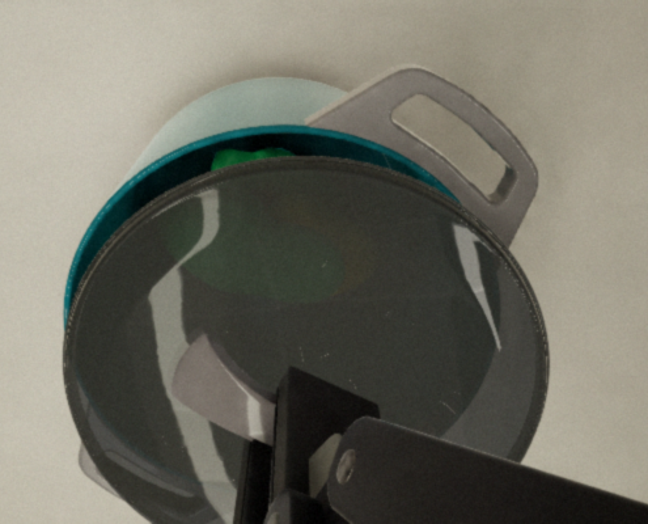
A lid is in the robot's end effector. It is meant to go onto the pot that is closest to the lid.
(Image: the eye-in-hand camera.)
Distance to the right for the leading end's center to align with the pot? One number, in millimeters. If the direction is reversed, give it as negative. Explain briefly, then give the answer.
Leading end at [302, 388], pot at [283, 341]
Gap along the axis ≈ 16.2 mm
Pushed straight on, it lands at [298, 349]
Its miss has a component of 15.2 px to the right
Scale that way ≈ 3.84 px/mm
Offset = 15.2 / 3.84 = 4.0 mm
Answer: -4.0

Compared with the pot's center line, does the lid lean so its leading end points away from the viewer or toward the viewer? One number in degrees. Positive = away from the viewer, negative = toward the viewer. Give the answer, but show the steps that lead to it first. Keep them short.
Leading end at [302, 388]
10 mm back along its center line: [301, 414]
If it were straight, that would be at [304, 416]
The difference has a component of 1.8 px toward the viewer
At about 3.52 px/mm, that's 1.8 / 3.52 = 0.5 mm
Its back end leans asin(0.5 / 10) = 3° that way, so its leading end points away from the viewer
Answer: 3

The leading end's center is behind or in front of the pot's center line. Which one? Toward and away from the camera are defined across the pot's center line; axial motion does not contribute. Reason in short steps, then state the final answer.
Leading end at [302, 388], pot at [283, 341]
Gap along the axis ≈ 16.2 mm
Pushed straight on, it lands at [298, 349]
Its miss has a component of 8.3 px away from the viewer
Scale that way ≈ 3.21 px/mm
Offset = 8.3 / 3.21 = 2.6 mm
Answer: behind

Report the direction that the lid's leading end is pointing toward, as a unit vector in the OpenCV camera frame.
[0.04, -0.40, 0.92]

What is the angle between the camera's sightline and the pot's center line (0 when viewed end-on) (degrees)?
34°

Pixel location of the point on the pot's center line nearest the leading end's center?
[284, 380]
